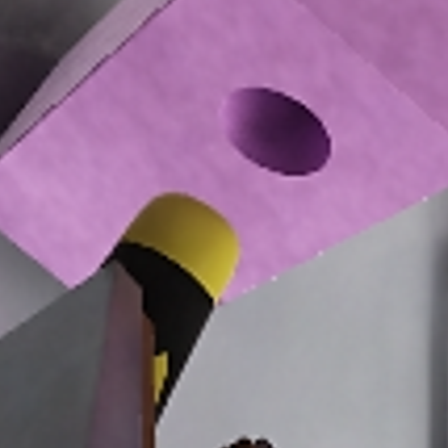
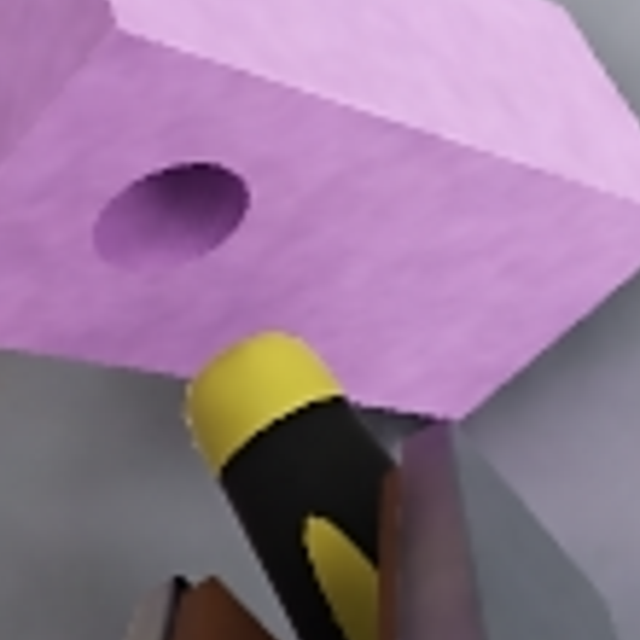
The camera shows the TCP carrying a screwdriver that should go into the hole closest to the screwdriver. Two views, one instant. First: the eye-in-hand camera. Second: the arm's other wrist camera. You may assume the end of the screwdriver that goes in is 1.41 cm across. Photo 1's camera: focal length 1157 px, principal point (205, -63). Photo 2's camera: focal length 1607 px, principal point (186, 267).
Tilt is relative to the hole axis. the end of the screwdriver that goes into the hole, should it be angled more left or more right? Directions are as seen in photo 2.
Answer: right
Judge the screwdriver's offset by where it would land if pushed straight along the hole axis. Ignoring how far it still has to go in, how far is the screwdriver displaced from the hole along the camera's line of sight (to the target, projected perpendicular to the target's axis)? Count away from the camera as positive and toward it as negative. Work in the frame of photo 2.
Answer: +4 mm
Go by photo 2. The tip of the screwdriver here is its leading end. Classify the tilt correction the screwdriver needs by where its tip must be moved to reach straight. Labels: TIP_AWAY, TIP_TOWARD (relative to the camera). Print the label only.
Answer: TIP_AWAY
